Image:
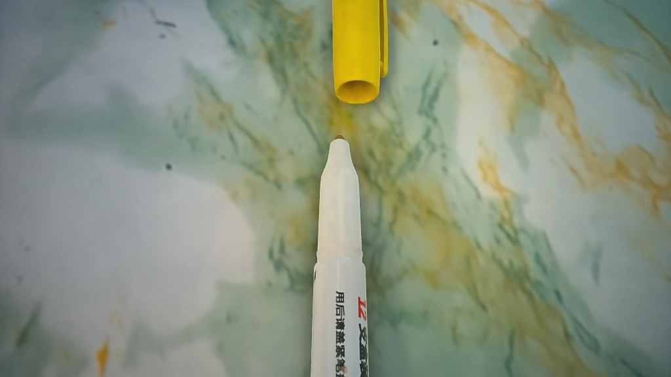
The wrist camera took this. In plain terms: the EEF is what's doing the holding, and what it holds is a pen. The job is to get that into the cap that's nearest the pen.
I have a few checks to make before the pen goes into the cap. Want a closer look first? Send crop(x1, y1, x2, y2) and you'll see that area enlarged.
crop(180, 0, 490, 310)
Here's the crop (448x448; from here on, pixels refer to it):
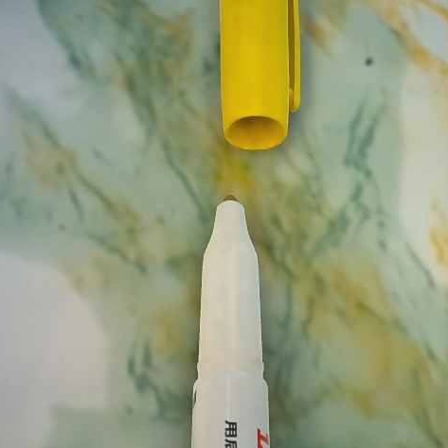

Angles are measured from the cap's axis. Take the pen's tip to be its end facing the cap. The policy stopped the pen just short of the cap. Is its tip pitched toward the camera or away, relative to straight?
Its tip is pitched away from the camera.

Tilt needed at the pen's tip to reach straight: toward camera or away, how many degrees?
Toward, 7°

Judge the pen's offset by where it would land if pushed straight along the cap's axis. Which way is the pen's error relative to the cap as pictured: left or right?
Left

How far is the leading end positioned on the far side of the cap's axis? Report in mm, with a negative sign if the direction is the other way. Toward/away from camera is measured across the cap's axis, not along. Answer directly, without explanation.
-3.7

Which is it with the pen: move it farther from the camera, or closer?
Move it farther from the camera, 3.7 mm.

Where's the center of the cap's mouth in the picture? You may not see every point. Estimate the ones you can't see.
x=255, y=133

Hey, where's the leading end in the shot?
x=230, y=195

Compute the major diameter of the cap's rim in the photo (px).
57

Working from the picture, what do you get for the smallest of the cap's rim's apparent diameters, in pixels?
33

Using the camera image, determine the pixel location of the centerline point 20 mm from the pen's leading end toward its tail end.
x=230, y=306

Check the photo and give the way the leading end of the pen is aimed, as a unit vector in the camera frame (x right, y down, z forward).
[0.00, -0.83, 0.55]

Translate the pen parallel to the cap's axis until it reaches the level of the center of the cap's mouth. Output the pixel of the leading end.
x=230, y=120
